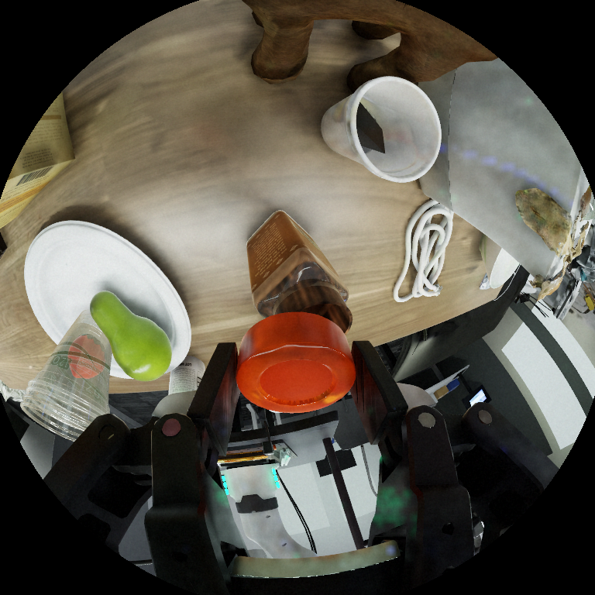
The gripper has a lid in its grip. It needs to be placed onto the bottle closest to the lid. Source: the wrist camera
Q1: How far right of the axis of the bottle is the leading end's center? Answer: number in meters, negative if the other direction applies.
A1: -0.013
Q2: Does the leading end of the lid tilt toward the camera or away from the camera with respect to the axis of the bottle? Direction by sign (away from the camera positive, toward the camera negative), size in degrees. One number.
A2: +11.4
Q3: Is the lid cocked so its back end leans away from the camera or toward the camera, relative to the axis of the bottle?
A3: Toward
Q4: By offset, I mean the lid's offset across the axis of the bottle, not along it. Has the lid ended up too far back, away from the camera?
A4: No
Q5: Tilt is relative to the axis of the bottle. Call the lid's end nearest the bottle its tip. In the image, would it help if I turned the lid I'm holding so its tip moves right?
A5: No
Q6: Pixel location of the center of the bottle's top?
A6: (316, 331)
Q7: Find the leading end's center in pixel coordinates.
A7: (294, 355)
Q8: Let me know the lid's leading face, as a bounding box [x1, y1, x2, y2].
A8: [240, 311, 347, 386]
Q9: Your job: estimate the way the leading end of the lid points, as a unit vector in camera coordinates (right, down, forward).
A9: [-0.06, -0.52, 0.85]
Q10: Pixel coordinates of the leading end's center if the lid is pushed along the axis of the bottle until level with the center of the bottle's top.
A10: (287, 330)
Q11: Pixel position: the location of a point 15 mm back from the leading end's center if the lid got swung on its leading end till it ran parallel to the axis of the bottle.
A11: (304, 388)
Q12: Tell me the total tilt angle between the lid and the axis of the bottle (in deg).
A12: 13.7 degrees
